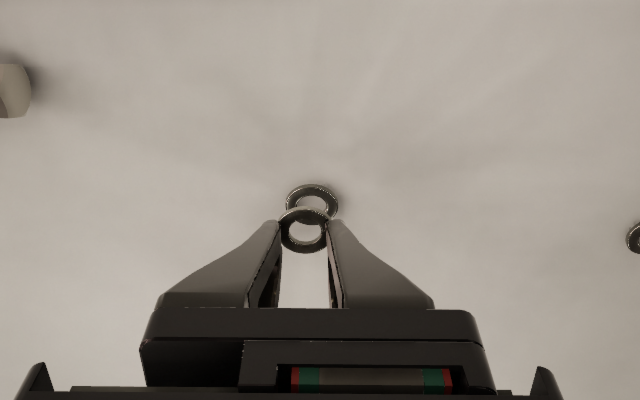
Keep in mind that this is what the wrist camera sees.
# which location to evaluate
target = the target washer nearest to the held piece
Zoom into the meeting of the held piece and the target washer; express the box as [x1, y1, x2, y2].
[190, 90, 380, 280]
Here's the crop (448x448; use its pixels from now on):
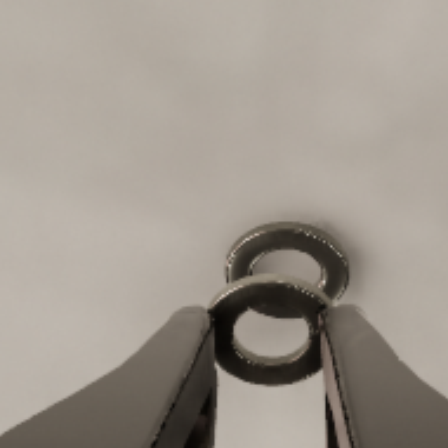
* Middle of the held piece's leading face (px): [271, 327]
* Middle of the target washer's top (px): [287, 276]
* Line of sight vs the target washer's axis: 43°
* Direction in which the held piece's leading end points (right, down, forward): [0.00, -0.60, 0.80]
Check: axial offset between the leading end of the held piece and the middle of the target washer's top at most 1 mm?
No
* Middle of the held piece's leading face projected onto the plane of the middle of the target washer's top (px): [276, 235]
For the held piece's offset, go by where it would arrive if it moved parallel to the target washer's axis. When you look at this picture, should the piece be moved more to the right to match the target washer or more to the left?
right
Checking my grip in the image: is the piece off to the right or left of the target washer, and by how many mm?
Left, 2.0 mm
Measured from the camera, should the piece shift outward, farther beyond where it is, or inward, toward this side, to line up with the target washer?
Outward
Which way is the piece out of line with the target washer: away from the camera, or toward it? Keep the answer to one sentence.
It is out of line toward the camera.
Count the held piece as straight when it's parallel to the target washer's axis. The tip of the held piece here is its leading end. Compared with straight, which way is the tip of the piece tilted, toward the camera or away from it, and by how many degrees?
Away from the camera, 6°
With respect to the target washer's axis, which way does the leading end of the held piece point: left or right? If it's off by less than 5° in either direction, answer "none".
none
